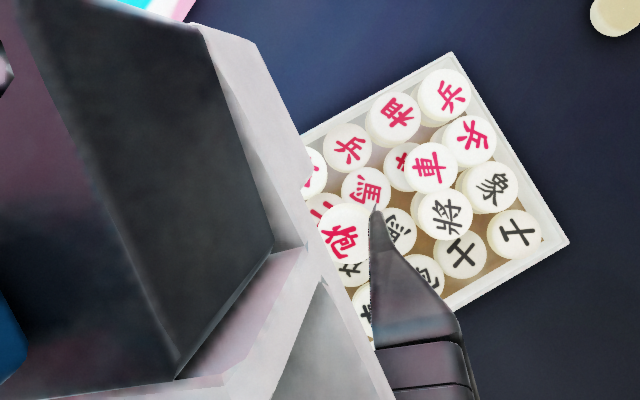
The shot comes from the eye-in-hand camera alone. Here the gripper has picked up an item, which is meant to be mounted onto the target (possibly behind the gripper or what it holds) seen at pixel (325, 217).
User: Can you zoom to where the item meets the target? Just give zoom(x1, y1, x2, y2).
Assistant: zoom(290, 170, 430, 310)
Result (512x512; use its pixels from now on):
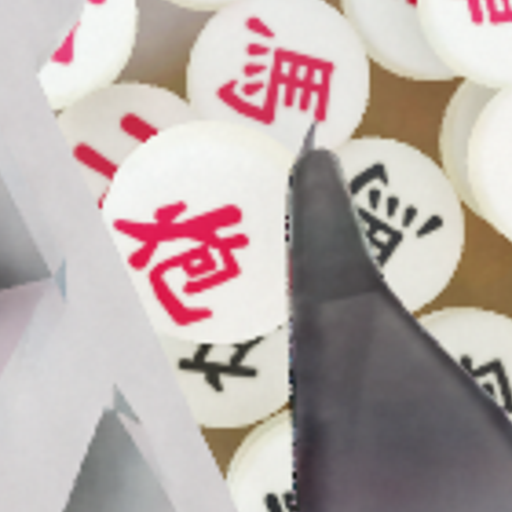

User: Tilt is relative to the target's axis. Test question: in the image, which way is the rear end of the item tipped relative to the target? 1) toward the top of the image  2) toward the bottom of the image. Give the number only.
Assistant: 2

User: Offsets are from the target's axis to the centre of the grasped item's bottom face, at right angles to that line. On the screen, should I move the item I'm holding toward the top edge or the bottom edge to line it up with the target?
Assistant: top

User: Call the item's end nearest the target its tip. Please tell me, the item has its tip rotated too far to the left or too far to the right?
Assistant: Too far to the right.

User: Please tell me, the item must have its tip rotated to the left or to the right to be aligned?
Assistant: To the left.

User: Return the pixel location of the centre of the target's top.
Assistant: [129, 173]

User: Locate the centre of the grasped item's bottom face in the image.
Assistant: [215, 217]

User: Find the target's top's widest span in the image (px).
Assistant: 179 px

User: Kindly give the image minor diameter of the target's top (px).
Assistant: 176 px

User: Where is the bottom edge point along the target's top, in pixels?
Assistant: [129, 263]

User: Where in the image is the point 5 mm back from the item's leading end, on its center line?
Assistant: [211, 235]

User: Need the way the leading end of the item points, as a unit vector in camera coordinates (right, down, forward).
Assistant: [0.17, -0.35, 0.92]

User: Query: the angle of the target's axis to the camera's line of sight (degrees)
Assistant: 2 degrees

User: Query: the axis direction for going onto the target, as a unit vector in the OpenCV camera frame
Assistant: [0.01, 0.08, 1.00]

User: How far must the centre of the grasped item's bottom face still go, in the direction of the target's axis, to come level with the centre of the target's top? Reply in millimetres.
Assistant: Can't tell exactly when looking along the axis: about 21 to 42 mm. A side view would help.

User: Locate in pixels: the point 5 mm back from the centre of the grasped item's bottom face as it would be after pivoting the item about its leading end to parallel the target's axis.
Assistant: [218, 217]

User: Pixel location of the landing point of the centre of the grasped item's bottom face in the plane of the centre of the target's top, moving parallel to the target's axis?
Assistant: [200, 218]

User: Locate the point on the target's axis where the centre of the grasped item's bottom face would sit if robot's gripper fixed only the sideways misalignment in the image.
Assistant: [131, 164]

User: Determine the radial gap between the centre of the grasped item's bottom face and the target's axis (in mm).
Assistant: 12.1 mm
